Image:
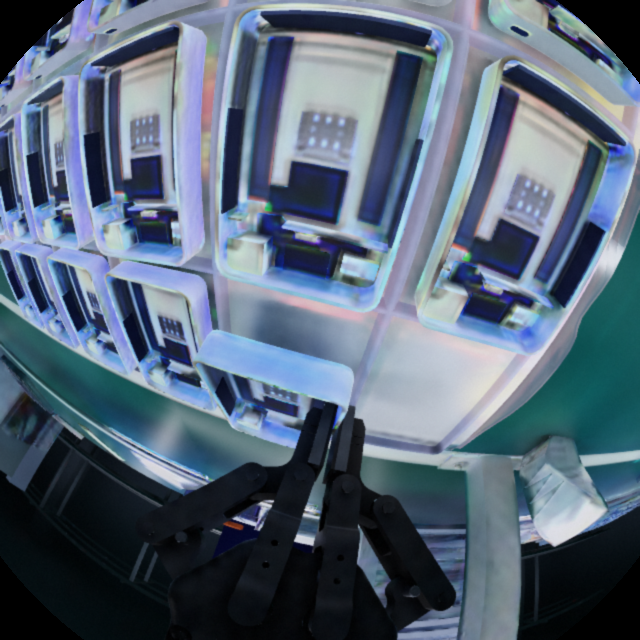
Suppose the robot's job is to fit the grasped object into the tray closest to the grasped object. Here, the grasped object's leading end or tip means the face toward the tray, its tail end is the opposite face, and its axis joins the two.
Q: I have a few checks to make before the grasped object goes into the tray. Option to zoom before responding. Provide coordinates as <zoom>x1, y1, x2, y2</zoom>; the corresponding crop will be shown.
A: <zoom>180, 220, 460, 500</zoom>
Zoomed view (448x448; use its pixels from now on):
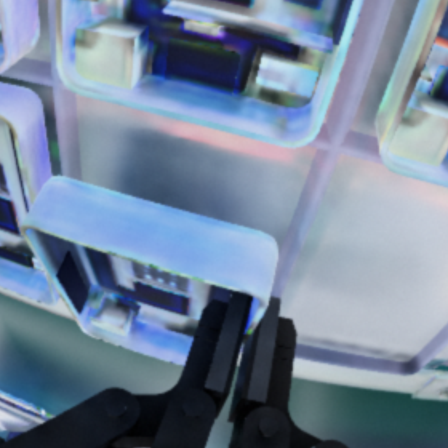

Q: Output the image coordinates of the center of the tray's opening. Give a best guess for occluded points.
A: (173, 249)

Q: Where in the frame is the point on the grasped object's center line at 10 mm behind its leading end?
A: (154, 302)

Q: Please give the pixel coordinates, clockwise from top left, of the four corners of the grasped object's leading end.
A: (47, 167), (282, 232), (233, 339), (100, 300)

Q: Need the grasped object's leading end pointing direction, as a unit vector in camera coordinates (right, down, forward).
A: [0.24, -0.74, 0.62]

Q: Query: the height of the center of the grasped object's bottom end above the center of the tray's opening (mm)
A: 11.5

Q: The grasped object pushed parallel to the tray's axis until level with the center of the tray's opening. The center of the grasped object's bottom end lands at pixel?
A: (171, 255)

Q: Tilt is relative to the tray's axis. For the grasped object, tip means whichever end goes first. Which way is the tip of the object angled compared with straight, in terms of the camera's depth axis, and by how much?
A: Toward the camera, 12°

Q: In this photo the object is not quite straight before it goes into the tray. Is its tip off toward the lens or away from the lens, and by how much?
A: Toward the lens, 12°

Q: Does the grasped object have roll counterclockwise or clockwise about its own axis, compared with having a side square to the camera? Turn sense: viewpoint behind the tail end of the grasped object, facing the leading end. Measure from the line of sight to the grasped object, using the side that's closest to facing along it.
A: Counterclockwise

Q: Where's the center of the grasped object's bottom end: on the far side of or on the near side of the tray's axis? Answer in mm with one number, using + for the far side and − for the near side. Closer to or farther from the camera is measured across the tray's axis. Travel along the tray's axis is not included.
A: 3.8

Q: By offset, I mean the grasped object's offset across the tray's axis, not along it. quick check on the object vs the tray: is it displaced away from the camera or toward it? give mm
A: away from the camera, 3.8 mm

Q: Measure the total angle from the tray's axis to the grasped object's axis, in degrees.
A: 13
